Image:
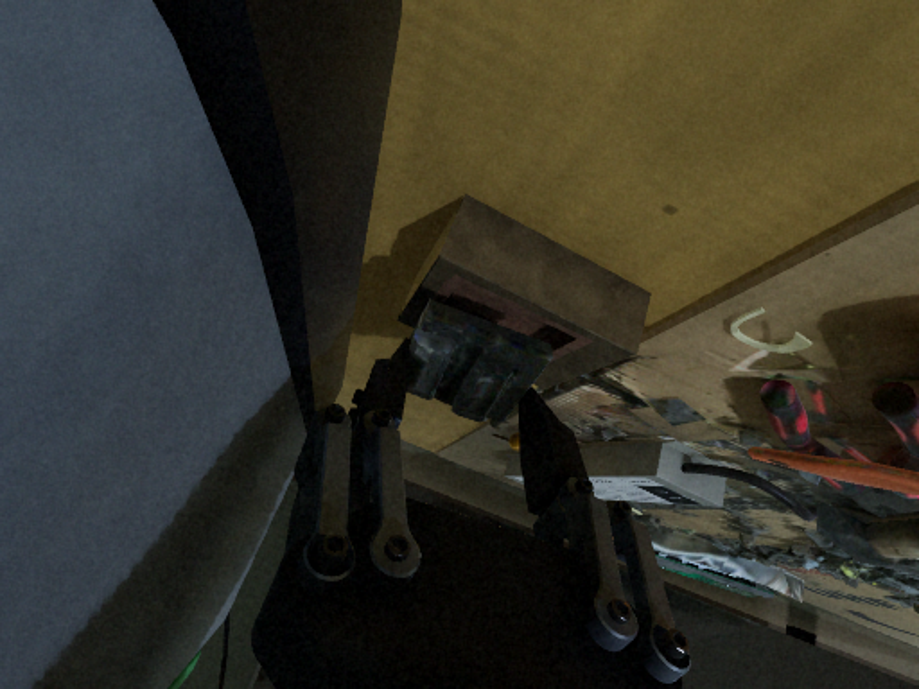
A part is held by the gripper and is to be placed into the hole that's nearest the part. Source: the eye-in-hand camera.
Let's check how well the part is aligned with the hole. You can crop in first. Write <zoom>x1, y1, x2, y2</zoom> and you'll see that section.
<zoom>340, 180, 620, 460</zoom>
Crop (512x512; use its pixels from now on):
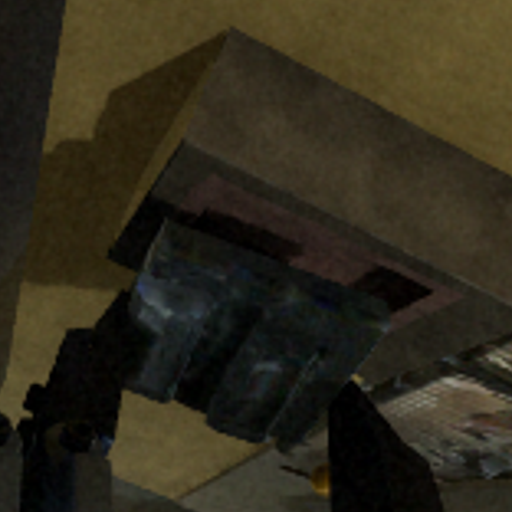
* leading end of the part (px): [237, 322]
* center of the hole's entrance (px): [295, 270]
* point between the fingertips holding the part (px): [231, 339]
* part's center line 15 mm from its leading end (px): [234, 367]
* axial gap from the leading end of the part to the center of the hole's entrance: 0.020 m
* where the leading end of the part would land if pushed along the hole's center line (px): [264, 247]
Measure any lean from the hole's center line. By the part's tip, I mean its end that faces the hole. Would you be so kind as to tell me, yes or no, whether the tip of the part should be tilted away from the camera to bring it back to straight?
No
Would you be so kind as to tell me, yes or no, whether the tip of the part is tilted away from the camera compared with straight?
Yes
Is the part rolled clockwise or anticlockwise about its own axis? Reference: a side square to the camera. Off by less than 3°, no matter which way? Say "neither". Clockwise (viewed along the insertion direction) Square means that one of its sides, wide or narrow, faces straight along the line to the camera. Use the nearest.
clockwise
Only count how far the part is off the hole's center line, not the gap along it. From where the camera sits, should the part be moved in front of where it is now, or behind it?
behind
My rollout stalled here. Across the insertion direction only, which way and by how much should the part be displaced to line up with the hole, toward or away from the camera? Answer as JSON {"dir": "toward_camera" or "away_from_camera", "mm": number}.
{"dir": "away_from_camera", "mm": 6}
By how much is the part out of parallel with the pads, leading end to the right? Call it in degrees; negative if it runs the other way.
-0.4
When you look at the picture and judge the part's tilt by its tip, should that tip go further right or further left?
The tip should go further right.
